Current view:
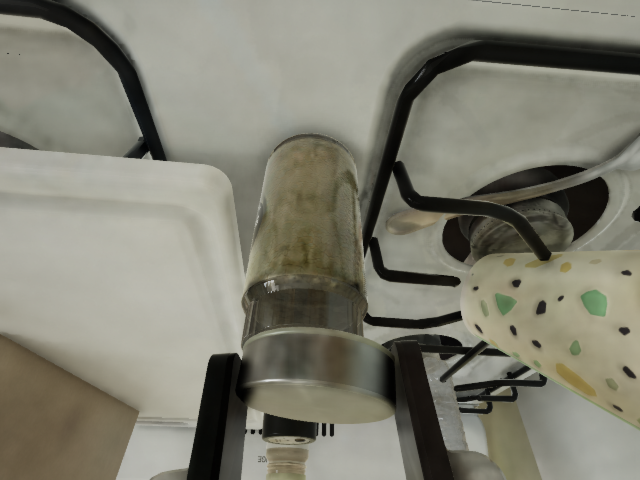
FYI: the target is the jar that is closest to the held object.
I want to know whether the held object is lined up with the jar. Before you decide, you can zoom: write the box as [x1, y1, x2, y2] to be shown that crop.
[230, 220, 490, 480]
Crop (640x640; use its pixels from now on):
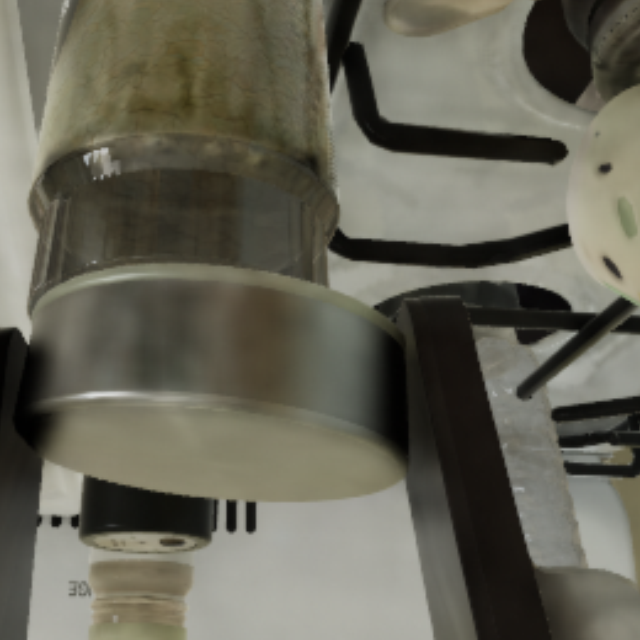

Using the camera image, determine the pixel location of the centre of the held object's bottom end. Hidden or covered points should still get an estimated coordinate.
(218, 339)

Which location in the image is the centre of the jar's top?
(179, 324)

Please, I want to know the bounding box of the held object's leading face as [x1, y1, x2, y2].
[33, 260, 408, 396]

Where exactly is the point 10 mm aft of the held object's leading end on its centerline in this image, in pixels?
(210, 426)

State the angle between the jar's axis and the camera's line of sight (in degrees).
69

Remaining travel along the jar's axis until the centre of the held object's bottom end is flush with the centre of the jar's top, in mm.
2.9 mm

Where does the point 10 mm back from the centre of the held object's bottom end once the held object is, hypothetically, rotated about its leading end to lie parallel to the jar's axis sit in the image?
(217, 426)

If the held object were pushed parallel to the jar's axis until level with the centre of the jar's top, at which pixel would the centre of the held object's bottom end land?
(219, 316)

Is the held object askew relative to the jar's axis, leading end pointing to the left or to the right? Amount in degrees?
4 deg right

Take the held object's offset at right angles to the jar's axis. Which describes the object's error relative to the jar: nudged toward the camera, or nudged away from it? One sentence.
It's nudged toward the camera.

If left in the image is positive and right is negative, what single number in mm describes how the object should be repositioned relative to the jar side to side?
+5.0 mm

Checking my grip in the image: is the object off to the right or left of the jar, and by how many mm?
Right, 5.0 mm

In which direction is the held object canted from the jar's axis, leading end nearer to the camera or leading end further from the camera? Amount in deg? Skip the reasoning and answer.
1 deg nearer
